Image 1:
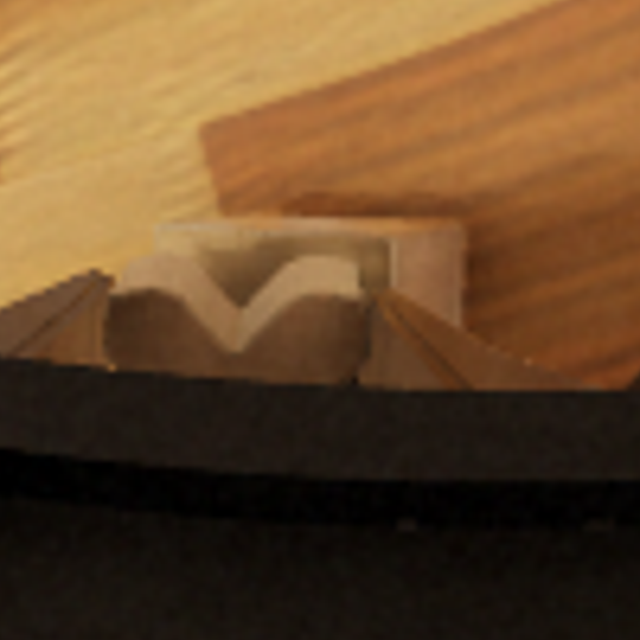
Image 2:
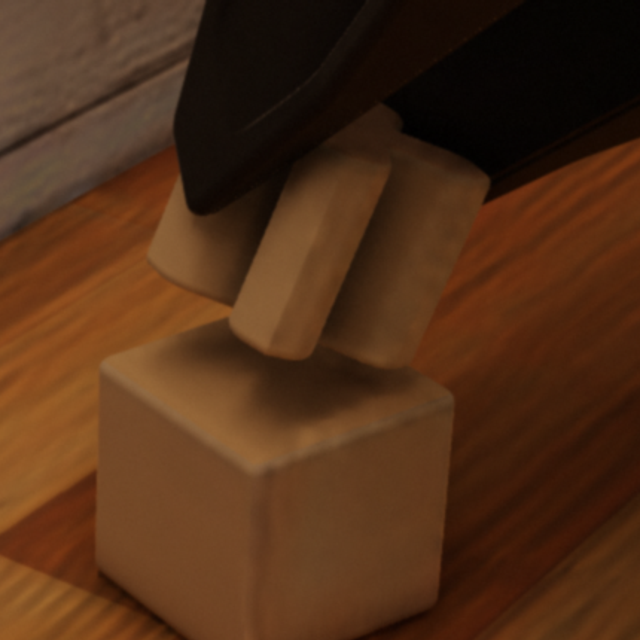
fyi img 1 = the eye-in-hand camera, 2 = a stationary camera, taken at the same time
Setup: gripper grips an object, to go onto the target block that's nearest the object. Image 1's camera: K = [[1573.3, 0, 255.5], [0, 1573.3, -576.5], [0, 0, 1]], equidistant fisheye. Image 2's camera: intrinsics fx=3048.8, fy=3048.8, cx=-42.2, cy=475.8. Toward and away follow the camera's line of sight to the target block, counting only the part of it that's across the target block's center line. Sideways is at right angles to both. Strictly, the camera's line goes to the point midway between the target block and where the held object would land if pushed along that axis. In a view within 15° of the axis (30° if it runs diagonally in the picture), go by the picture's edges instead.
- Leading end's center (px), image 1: [238, 363]
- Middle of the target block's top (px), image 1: [264, 358]
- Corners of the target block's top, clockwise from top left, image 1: [149, 222], [395, 234], [388, 495], [140, 468]
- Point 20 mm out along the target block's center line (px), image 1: [190, 380]
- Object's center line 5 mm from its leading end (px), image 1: [236, 372]
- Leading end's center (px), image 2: [276, 316]
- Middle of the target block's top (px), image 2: [275, 372]
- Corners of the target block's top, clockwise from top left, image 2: [94, 354], [294, 288], [460, 391], [254, 465]
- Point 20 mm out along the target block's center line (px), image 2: [284, 218]
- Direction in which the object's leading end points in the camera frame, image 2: [-0.34, 0.87, 0.36]
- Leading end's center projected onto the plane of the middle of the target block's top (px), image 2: [273, 372]
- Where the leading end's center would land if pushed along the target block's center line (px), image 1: [263, 355]
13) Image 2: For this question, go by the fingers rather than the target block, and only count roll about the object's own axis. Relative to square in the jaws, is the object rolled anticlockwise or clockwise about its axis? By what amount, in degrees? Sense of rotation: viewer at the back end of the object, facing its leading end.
3° anticlockwise
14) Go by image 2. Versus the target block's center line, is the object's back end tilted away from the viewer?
Yes
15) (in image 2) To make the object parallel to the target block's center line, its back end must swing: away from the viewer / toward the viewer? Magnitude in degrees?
11° toward
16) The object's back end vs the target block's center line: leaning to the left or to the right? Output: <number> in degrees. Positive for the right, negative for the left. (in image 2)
19
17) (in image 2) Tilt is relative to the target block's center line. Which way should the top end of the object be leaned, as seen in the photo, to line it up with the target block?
Left
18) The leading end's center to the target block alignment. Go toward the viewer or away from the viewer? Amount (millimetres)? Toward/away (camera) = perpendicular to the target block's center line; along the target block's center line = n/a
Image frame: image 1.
0.0 mm
